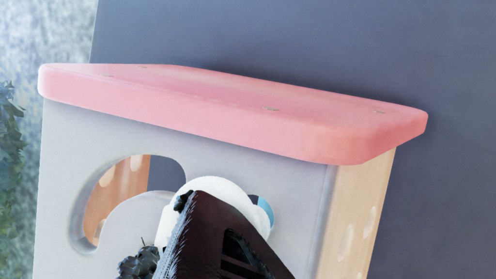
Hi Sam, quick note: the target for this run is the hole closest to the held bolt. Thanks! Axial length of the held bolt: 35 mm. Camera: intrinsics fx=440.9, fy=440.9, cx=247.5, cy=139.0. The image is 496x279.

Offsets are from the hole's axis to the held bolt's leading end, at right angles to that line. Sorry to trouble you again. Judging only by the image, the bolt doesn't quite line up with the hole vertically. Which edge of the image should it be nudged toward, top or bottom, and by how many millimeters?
Top, 0.8 mm

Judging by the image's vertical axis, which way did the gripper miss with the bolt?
Down

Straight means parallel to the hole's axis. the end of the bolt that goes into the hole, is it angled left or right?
right

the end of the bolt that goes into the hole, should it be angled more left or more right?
left

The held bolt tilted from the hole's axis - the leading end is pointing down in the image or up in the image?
down

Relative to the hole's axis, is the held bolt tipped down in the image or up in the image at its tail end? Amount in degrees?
10 degrees up

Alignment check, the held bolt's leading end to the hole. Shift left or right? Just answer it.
left

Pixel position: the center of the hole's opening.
(252, 216)

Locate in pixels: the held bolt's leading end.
(254, 225)

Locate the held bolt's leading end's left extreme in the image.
(237, 222)

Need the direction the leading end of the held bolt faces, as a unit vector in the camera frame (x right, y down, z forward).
[0.54, 0.06, 0.84]

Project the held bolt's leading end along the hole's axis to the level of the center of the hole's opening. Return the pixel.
(260, 220)
